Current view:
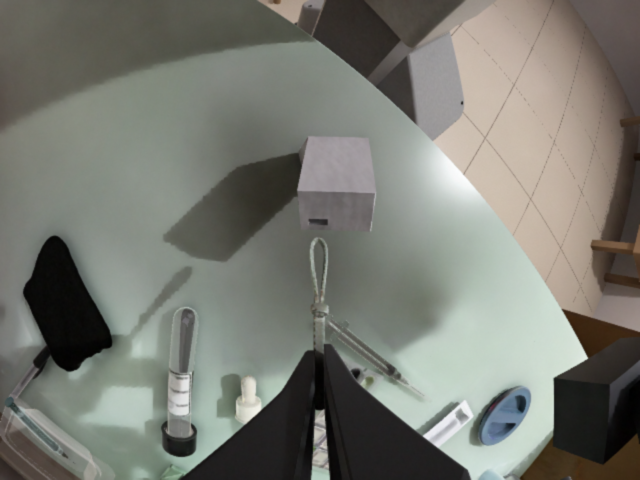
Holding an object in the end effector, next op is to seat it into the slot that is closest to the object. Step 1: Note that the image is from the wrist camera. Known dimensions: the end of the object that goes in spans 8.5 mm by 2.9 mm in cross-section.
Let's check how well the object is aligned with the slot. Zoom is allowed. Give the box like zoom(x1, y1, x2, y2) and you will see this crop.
zoom(280, 210, 380, 310)
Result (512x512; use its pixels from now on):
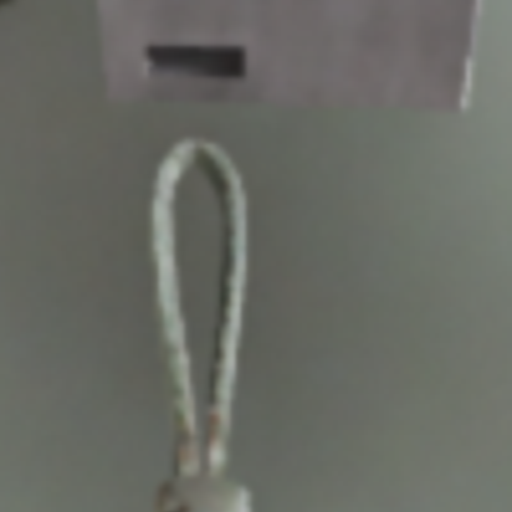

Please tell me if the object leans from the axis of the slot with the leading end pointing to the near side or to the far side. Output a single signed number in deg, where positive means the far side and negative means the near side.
0

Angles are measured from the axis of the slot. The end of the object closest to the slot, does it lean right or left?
It leans left.

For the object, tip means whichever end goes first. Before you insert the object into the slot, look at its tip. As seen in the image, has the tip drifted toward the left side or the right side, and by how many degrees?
The left side, 4 degrees

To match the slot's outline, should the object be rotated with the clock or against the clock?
against

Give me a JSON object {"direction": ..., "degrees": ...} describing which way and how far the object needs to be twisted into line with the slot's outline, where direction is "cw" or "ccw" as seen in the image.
{"direction": "ccw", "degrees": 12}

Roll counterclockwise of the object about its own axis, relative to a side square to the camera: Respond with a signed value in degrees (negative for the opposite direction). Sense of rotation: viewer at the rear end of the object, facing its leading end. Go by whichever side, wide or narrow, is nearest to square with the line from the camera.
-11

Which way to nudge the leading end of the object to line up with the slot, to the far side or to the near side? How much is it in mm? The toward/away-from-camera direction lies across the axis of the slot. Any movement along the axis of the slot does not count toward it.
5.1 mm to the near side

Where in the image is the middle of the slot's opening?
[195, 61]

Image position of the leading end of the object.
[196, 152]

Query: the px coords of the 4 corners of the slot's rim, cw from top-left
[146, 45], [244, 47], [244, 78], [147, 75]

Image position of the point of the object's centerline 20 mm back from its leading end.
[198, 314]

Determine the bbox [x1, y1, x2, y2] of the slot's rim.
[146, 45, 244, 78]

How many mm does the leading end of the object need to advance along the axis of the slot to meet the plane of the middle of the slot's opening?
7.4 mm

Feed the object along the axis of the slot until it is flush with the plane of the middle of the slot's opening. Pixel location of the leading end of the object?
[201, 99]
